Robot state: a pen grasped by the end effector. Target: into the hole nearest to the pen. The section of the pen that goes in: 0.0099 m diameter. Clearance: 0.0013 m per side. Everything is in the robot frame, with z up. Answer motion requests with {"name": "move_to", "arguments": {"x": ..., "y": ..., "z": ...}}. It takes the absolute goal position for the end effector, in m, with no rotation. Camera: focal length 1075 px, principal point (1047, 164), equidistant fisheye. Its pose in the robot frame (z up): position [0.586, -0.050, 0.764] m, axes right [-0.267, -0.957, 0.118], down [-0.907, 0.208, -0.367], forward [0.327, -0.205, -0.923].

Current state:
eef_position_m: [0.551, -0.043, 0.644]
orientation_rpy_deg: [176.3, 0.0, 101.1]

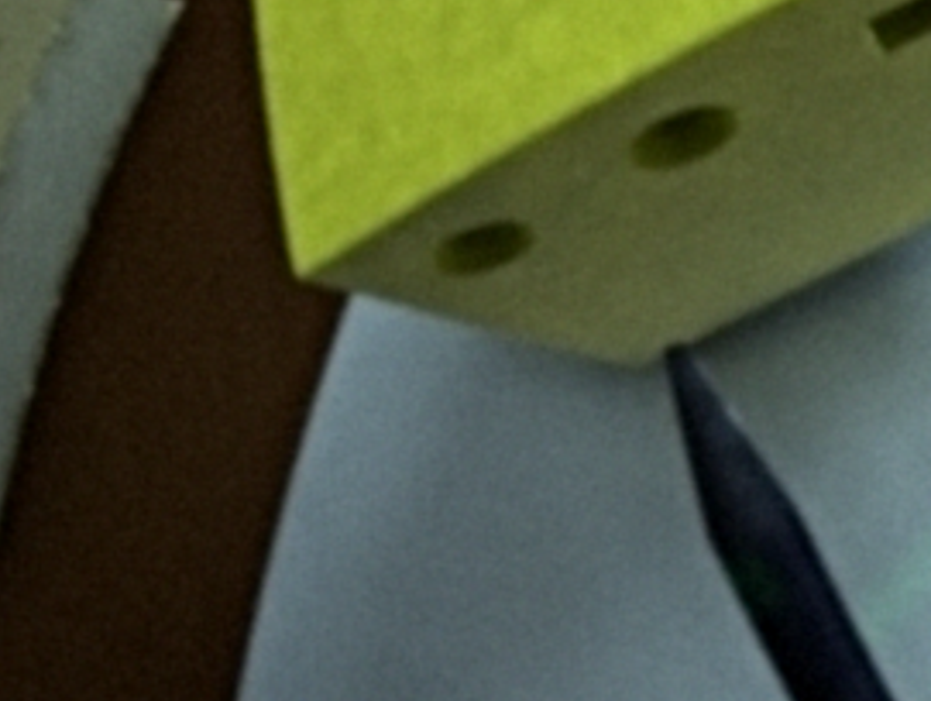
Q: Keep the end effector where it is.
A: {"name": "move_to", "arguments": {"x": 0.551, "y": -0.043, "z": 0.644}}
